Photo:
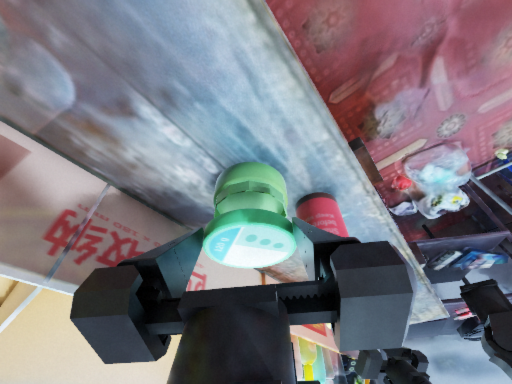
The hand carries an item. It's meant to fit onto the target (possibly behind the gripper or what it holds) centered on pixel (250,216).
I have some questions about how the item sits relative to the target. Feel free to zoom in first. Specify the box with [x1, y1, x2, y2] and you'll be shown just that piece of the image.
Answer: [150, 150, 320, 320]
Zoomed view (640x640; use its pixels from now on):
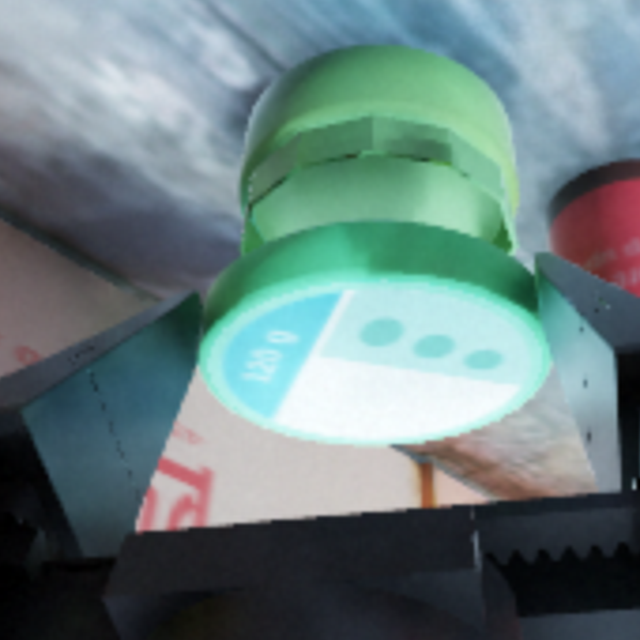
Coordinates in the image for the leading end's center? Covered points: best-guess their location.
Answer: [375, 318]
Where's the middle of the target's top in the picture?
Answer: [378, 249]
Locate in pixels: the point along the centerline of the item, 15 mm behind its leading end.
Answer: [376, 370]
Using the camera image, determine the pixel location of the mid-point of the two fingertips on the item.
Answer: [369, 283]
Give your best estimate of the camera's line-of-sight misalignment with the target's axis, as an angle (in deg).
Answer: 51°
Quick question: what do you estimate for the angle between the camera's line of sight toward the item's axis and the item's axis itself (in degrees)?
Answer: 59°
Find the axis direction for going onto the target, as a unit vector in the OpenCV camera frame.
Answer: [-0.01, -0.71, 0.71]
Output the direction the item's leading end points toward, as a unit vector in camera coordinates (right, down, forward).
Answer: [-0.02, -0.74, 0.67]
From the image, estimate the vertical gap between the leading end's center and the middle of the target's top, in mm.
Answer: 30.0 mm
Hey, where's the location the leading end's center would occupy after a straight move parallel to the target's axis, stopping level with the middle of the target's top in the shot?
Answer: [376, 231]
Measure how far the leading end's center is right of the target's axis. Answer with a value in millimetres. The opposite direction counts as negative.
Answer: -0.6
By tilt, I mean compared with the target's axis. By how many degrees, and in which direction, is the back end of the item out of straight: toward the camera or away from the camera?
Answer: 3°, away from the camera
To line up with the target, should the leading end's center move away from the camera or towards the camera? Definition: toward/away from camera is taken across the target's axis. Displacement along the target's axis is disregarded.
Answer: away
